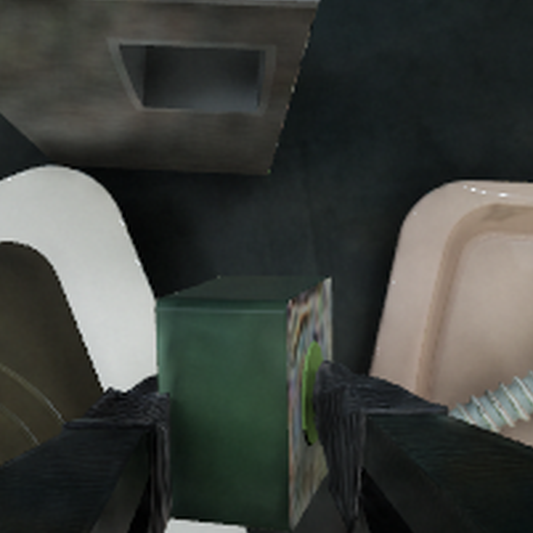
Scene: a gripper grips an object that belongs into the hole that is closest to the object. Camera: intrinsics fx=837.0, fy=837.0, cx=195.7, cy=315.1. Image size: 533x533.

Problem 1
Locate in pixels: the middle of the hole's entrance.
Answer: [196, 82]
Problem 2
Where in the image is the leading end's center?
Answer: [251, 286]
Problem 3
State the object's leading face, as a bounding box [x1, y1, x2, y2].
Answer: [154, 275, 331, 301]
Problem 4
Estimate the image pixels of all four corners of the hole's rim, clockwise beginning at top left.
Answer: [115, 43], [268, 50], [258, 112], [140, 107]
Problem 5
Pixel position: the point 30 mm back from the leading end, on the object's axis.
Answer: [254, 450]
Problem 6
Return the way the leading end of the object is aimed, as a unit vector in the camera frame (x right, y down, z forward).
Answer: [-0.03, -0.99, -0.15]
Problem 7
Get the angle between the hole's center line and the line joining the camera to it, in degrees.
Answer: 74.3°
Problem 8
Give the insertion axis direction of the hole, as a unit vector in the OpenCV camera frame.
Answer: [0.05, -1.00, 0.00]
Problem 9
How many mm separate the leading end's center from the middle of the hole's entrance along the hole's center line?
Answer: 35.4 mm
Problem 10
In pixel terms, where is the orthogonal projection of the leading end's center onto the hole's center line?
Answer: [185, 282]
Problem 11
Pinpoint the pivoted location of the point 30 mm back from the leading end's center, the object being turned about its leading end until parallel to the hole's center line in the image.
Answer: [242, 456]
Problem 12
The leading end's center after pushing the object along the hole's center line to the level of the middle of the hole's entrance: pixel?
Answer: [261, 85]
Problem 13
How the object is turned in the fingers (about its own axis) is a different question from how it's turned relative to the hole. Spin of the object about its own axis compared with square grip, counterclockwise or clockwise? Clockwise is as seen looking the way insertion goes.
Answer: counterclockwise
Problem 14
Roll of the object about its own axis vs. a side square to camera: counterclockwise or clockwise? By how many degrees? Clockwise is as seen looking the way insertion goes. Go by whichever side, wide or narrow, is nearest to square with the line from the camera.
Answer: counterclockwise, 15.9°
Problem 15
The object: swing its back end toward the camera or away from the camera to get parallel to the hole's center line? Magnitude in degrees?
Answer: toward, 8.7°
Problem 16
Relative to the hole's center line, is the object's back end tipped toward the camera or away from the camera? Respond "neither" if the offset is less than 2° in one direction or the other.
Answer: away
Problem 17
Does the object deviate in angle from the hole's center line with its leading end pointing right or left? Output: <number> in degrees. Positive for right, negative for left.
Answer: -4.6
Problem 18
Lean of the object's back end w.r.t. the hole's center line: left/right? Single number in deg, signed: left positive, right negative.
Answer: -4.6
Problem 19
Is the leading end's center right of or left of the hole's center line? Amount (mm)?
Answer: right, 11.6 mm
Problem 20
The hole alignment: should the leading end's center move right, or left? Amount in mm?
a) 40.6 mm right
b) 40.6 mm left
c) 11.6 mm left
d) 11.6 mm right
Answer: c
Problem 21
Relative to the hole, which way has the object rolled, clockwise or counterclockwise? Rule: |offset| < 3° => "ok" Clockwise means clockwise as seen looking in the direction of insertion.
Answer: counterclockwise
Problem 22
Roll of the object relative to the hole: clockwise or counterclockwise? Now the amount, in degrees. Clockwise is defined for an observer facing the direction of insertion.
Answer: counterclockwise, 17.4°
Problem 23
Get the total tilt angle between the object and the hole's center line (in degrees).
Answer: 9.8°
